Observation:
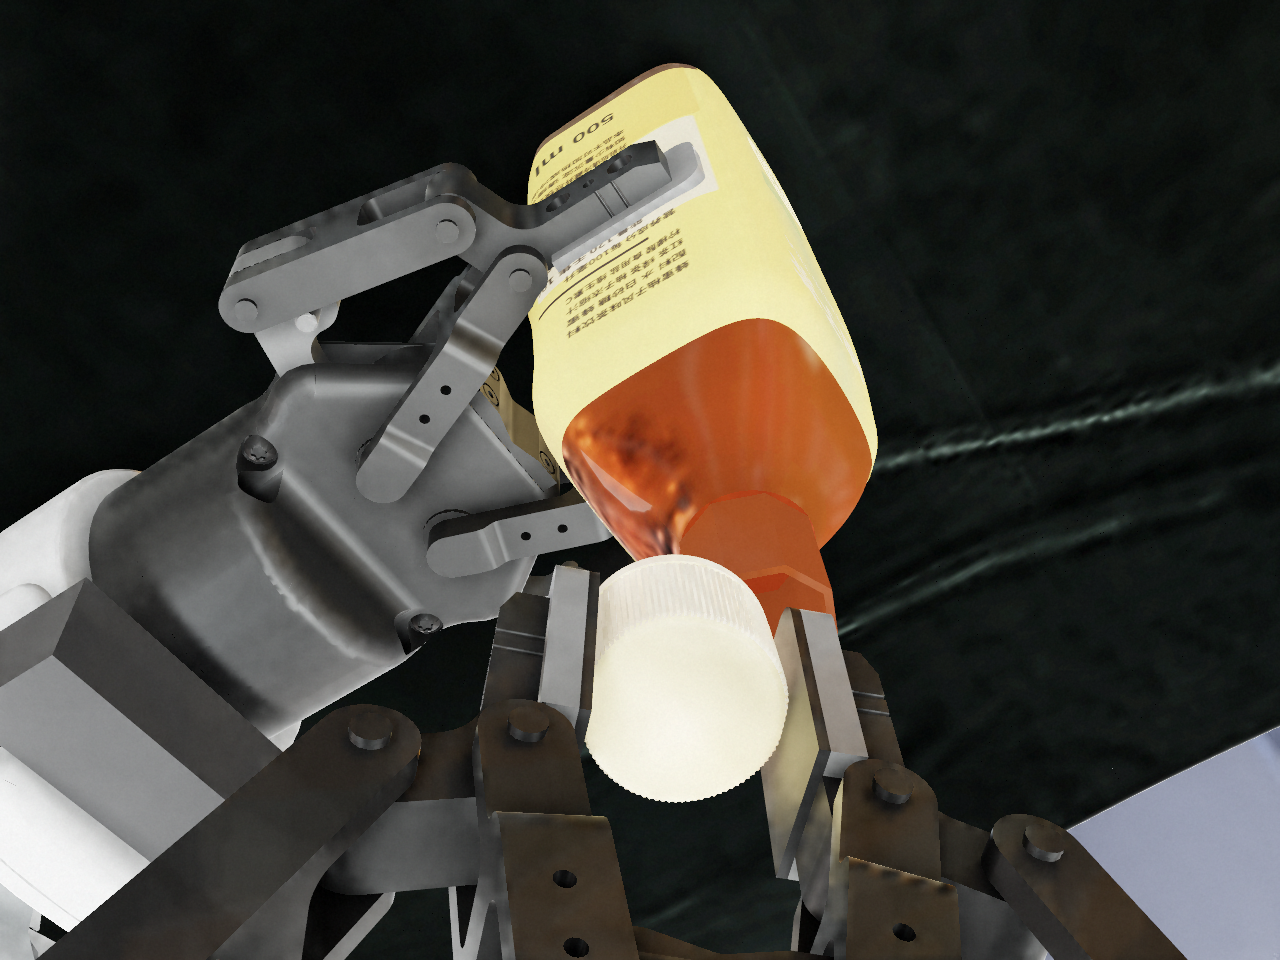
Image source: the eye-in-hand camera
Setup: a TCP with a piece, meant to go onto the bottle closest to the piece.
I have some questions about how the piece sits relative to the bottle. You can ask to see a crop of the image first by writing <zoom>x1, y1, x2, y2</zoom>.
<zoom>420, 340, 1040, 960</zoom>
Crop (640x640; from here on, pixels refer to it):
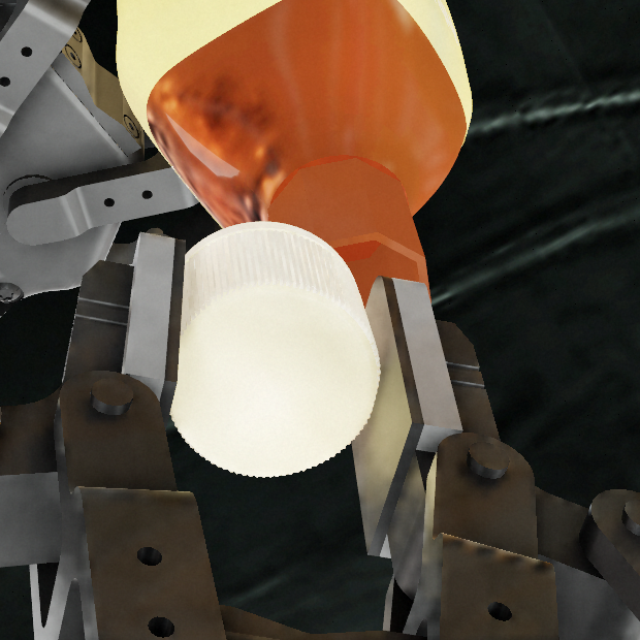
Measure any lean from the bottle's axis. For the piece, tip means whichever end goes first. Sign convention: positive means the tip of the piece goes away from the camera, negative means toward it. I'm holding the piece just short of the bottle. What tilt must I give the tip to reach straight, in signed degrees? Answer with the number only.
-16.8
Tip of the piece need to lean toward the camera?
Yes
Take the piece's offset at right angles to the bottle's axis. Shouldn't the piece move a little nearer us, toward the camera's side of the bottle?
No
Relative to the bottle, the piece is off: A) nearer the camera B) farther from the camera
A
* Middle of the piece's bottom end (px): (262, 314)
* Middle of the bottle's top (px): (357, 295)
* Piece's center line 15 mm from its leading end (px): (269, 354)
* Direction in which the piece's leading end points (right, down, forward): [-0.04, -0.27, 0.96]
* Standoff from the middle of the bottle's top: 4.7 mm
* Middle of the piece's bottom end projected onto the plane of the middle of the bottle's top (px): (259, 295)
